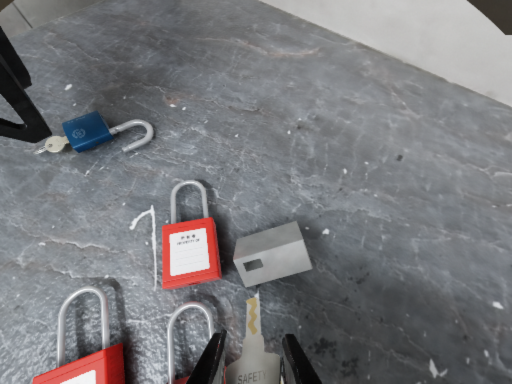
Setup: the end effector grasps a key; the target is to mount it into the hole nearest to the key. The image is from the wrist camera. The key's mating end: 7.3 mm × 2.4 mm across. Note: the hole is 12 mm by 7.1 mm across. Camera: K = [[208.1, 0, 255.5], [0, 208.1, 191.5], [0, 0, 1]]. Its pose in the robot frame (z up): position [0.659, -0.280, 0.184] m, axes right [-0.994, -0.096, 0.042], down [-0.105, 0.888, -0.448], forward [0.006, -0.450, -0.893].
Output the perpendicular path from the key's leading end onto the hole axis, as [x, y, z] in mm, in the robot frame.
[0.9, -5.1, 5.1]

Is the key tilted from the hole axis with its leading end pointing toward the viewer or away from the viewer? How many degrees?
0 degrees

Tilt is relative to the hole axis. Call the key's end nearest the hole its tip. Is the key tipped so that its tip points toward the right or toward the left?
Its tip points toward the left.

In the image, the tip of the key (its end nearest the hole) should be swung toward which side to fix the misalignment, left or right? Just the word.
right

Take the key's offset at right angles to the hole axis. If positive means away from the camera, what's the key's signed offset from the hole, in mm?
+7 mm

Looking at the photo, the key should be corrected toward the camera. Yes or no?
Yes

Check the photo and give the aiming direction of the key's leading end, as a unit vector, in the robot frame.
[0.05, -0.71, -0.71]

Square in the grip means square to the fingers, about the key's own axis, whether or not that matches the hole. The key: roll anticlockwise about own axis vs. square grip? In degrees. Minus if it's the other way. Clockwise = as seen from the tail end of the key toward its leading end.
18
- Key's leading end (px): (252, 299)
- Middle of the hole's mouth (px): (253, 265)
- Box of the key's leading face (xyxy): [246, 296, 259, 302]
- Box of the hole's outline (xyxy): [242, 258, 263, 271]
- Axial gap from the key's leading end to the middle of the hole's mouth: 20 mm
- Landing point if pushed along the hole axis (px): (253, 274)
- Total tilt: 2 degrees
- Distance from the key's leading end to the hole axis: 7 mm
